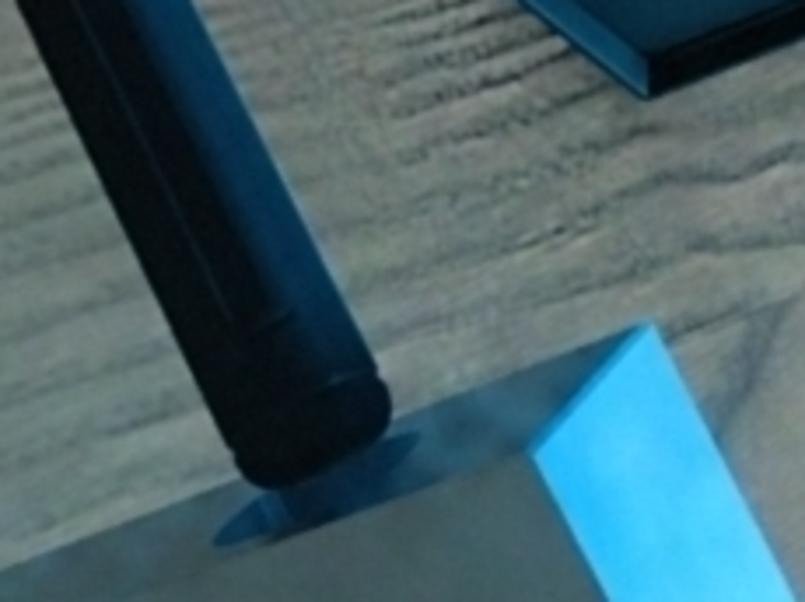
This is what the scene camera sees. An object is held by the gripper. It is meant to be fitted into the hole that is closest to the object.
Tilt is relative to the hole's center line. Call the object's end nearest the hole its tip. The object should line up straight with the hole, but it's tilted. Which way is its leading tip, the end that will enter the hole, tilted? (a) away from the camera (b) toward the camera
b

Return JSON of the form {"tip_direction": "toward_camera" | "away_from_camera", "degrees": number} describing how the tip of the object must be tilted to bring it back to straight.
{"tip_direction": "away_from_camera", "degrees": 21}

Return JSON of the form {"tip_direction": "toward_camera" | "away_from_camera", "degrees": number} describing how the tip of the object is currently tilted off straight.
{"tip_direction": "toward_camera", "degrees": 21}

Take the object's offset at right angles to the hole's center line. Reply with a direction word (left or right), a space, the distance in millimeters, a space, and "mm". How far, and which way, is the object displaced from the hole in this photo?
right 2.3 mm

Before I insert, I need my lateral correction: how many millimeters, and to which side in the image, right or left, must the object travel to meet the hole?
2.3 mm, left

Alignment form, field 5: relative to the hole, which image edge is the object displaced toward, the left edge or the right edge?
Right edge

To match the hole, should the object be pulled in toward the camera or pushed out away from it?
Pushed out

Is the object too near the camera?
Yes
